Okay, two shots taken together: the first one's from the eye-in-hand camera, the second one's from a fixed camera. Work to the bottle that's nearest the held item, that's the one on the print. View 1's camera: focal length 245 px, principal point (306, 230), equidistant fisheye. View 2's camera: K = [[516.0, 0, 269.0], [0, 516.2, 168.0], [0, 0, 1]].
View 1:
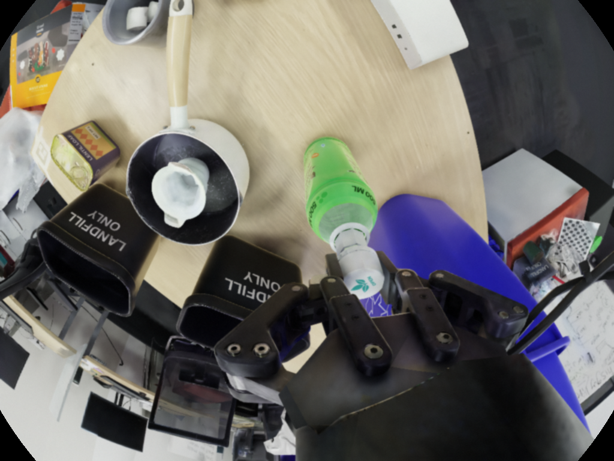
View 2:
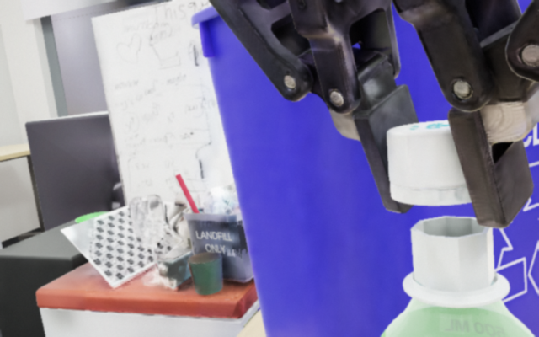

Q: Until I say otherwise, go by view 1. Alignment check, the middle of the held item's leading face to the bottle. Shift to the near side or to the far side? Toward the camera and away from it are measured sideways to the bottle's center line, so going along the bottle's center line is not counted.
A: far side
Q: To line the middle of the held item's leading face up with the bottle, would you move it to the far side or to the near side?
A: far side
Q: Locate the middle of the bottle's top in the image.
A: (354, 256)
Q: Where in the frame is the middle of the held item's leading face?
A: (356, 262)
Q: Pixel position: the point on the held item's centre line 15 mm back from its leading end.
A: (360, 278)
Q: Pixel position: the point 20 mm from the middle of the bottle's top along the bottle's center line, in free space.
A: (359, 276)
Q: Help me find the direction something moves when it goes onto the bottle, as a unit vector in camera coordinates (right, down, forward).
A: [-0.03, -0.60, 0.80]
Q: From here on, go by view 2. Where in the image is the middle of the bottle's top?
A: (451, 226)
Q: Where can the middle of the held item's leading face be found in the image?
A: (441, 193)
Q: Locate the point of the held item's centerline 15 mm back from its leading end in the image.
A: (437, 144)
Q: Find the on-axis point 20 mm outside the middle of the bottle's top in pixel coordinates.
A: (447, 164)
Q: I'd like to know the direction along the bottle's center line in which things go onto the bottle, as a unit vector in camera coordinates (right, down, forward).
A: [0.11, 0.98, 0.16]
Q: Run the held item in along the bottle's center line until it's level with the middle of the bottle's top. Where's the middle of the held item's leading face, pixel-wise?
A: (443, 232)
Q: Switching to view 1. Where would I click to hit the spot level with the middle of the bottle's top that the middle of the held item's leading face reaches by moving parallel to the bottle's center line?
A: (353, 250)
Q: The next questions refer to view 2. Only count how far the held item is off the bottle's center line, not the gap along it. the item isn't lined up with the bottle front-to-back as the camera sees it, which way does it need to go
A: back, away from the camera
